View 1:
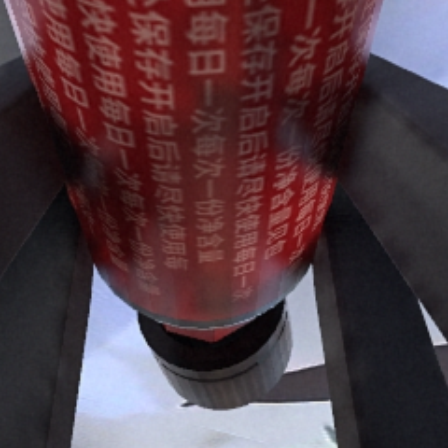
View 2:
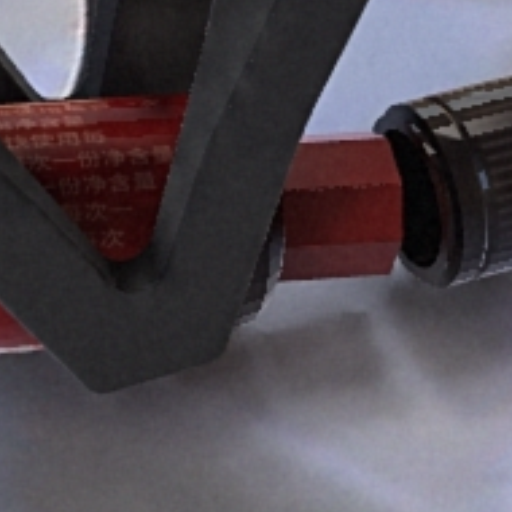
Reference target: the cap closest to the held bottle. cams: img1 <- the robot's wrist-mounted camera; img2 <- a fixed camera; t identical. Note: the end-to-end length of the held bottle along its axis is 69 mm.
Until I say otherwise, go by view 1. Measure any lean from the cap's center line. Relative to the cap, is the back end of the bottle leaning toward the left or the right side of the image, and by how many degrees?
Toward the right side, 7 degrees
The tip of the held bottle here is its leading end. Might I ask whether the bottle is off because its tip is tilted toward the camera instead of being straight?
No
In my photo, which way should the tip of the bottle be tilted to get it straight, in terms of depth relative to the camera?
Toward the camera
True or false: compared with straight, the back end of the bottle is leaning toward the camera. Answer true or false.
true
